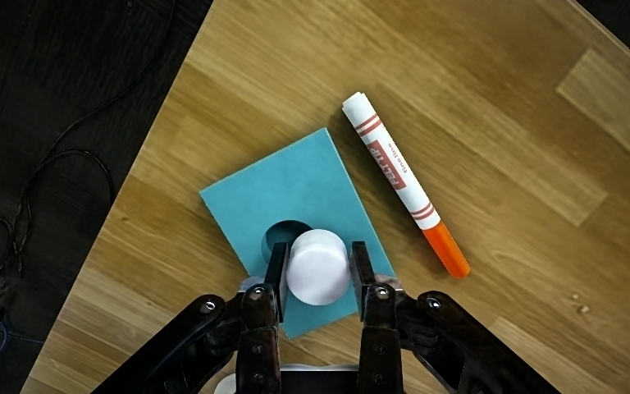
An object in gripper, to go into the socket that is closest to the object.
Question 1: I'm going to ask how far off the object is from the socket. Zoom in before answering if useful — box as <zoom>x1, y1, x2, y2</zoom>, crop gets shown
<zoom>240, 150, 420, 330</zoom>
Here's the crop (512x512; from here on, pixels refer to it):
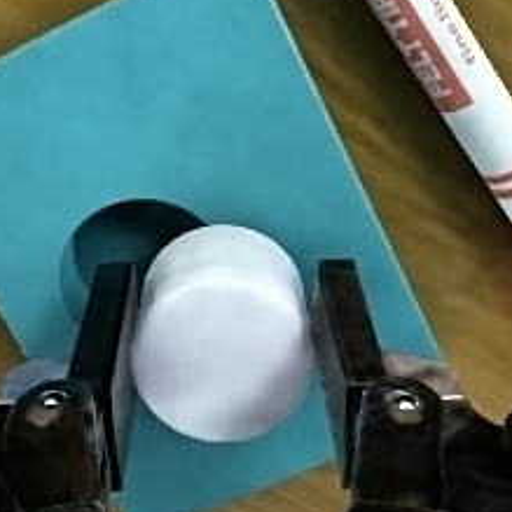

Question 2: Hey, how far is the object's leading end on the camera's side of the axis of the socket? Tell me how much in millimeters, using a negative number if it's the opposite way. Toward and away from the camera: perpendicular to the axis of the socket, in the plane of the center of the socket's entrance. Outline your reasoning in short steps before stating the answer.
Leading end at [223, 300], socket at [144, 280]
Gap along the axis ≈ 1.1 mm
Pushed straight in, it lands at [223, 298]
Its miss has a component of 9.9 px farther from the camera
Scale that way ≈ 4.29 px/mm
Offset = 9.9 / 4.29 = 2.3 mm
So: -2.3

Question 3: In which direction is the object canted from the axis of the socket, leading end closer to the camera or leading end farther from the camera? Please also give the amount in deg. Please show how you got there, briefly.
If it were straight, the object would be seen about 27° from end-on
It's seen about 26° from end-on
Its back end leans 27 - 26 = 1° closer to the camera, so its leading end points farther from the camera
So: farther, 1°
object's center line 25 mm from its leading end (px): [222, 363]
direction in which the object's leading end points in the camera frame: [0.02, -0.25, 0.97]
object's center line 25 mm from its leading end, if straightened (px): [223, 364]
